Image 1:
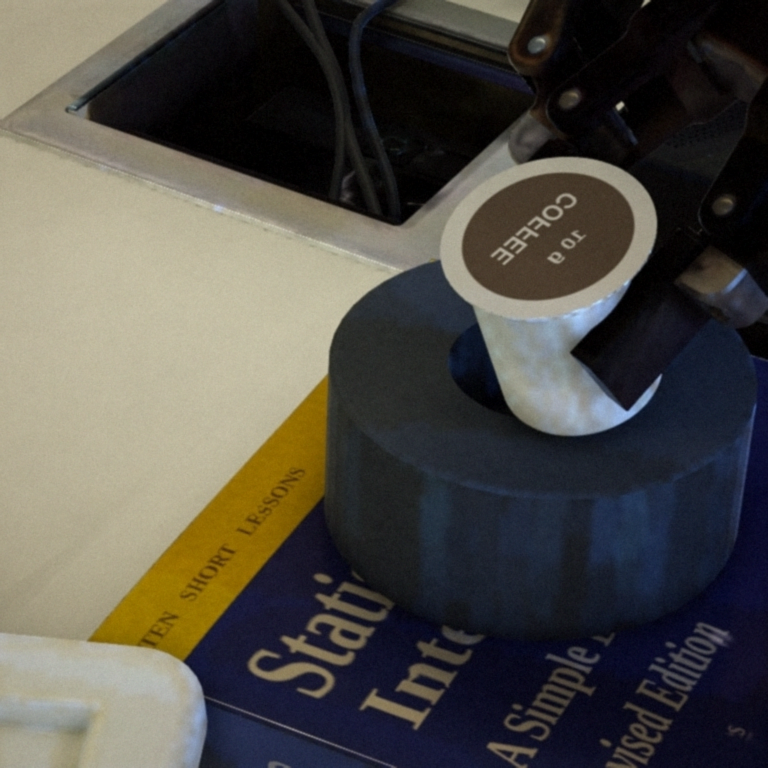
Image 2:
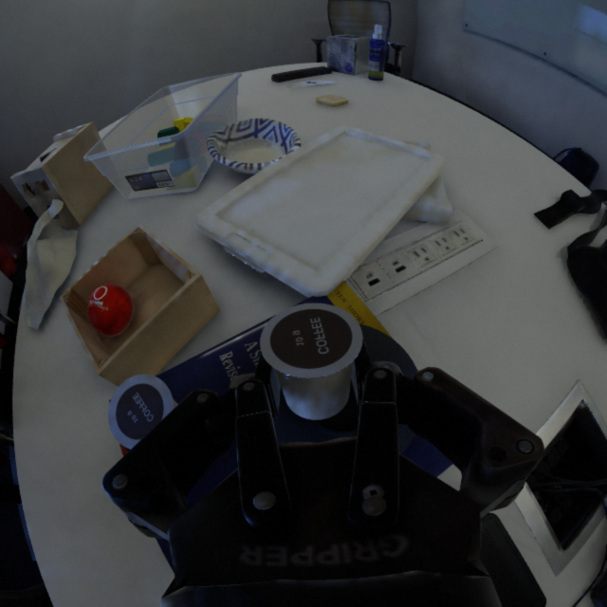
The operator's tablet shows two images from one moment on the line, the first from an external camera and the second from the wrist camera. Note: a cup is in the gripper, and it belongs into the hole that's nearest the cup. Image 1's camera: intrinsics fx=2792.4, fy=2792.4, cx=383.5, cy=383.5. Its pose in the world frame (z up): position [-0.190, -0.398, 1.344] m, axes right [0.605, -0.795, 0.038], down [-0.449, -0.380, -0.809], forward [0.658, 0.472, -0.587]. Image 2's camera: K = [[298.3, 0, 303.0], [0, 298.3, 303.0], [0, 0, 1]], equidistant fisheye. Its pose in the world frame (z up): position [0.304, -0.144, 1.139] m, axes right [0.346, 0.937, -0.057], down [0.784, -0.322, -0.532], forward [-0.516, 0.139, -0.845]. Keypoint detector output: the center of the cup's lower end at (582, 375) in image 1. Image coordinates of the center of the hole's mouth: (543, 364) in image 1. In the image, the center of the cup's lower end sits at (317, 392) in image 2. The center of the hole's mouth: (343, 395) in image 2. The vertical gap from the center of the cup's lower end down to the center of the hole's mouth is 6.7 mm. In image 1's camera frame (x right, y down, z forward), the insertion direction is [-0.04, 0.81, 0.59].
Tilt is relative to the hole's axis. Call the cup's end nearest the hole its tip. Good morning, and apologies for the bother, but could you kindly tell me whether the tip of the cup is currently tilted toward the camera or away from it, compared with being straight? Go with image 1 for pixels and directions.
Away
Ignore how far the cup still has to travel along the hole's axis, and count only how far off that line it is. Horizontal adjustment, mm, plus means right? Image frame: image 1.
-9 mm
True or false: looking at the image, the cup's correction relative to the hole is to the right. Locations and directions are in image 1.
False
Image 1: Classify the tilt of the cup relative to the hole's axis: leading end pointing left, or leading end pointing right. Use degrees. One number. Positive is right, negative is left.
13.0
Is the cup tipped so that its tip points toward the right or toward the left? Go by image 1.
Its tip points toward the right.
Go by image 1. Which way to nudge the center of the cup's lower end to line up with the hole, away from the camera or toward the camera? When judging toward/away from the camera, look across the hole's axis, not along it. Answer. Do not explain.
Away
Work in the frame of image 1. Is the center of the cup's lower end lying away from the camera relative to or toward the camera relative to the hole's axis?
Toward
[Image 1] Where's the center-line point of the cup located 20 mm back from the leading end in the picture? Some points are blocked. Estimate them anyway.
(568, 317)
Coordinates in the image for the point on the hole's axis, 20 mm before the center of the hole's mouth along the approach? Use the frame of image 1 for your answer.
(549, 294)
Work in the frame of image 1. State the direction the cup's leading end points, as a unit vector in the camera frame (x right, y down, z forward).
[0.21, 0.65, 0.73]
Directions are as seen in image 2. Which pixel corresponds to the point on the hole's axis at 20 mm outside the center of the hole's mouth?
(345, 385)
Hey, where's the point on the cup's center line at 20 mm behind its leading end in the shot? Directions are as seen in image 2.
(314, 371)
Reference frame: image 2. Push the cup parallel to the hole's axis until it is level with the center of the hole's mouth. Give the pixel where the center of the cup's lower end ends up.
(317, 395)
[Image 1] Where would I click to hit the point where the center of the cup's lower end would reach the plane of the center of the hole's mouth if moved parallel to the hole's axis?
(580, 399)
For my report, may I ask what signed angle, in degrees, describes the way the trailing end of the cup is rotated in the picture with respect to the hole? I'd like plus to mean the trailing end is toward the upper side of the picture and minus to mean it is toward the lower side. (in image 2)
+18.7°
